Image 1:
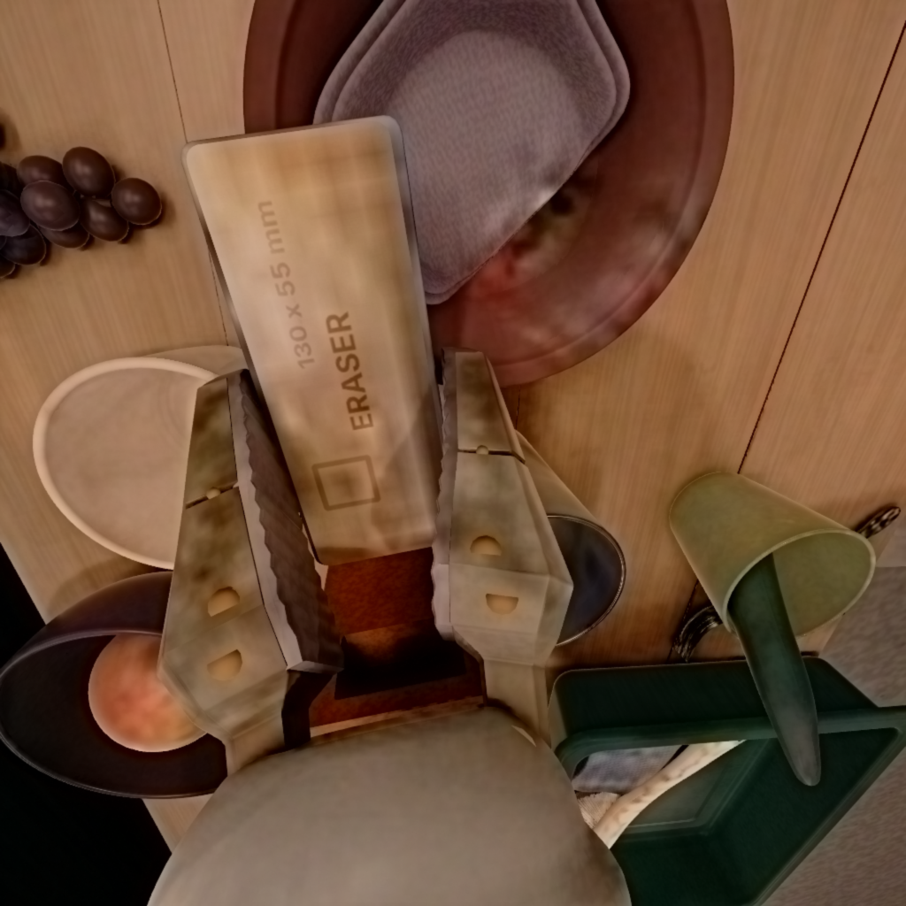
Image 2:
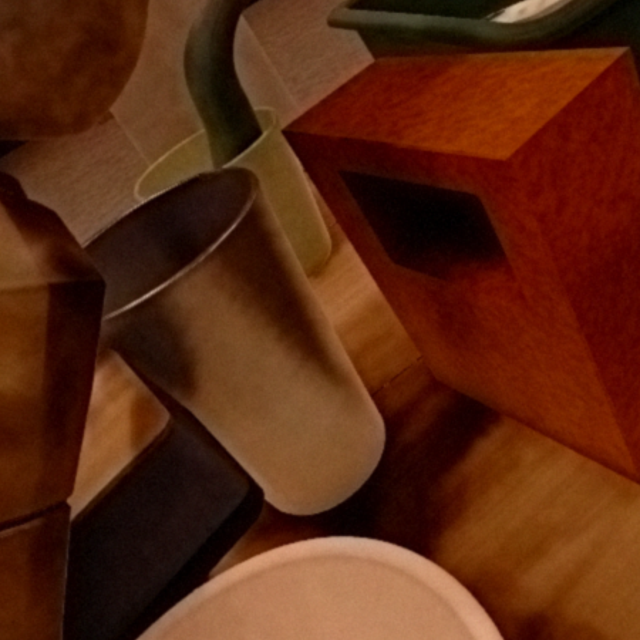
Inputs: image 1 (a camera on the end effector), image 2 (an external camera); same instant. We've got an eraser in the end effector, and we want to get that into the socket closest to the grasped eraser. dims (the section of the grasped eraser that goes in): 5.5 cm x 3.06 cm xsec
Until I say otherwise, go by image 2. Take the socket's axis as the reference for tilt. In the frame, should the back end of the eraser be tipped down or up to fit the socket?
up

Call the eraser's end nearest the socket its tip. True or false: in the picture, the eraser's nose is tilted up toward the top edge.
True

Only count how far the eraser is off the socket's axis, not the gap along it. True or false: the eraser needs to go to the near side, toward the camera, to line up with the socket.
True

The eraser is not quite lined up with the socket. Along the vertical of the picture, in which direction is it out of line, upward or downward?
Upward

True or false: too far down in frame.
False

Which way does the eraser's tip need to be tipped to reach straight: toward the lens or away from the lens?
Away from the lens, by 3°.
